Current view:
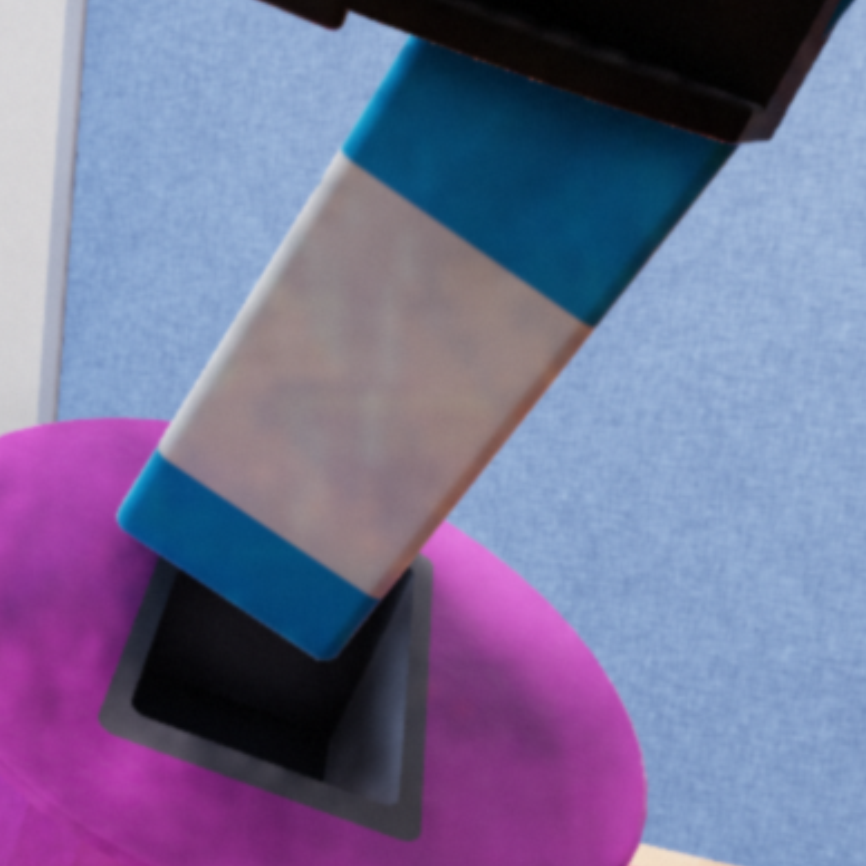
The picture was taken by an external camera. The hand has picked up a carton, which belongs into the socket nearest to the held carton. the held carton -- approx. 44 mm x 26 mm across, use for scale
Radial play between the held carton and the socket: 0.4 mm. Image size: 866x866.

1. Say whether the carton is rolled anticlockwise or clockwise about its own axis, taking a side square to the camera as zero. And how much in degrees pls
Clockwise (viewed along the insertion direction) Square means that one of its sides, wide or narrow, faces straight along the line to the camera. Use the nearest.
anticlockwise, 2 deg
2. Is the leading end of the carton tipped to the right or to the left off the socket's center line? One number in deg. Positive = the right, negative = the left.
-11
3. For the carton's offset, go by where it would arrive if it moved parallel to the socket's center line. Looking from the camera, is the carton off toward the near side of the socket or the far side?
Far side
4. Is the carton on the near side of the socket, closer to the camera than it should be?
No
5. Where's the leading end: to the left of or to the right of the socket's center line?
left
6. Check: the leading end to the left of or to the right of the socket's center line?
left
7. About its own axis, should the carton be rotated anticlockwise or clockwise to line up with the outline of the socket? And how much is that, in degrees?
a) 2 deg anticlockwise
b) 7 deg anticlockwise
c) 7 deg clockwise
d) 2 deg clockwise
b
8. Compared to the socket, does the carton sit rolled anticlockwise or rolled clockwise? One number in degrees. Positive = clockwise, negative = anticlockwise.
+7
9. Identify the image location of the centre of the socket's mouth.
(290, 629)
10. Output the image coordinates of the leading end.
(268, 511)
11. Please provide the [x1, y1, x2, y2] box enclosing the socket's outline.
[127, 487, 414, 810]
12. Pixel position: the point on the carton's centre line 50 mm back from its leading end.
(541, 117)
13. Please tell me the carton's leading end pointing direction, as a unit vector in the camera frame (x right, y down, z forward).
[-0.50, 0.69, 0.52]
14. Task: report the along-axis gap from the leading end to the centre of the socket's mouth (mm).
5.0 mm
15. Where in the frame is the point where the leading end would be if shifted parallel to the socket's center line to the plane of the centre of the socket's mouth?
(253, 547)
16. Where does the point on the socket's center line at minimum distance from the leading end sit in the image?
(307, 592)
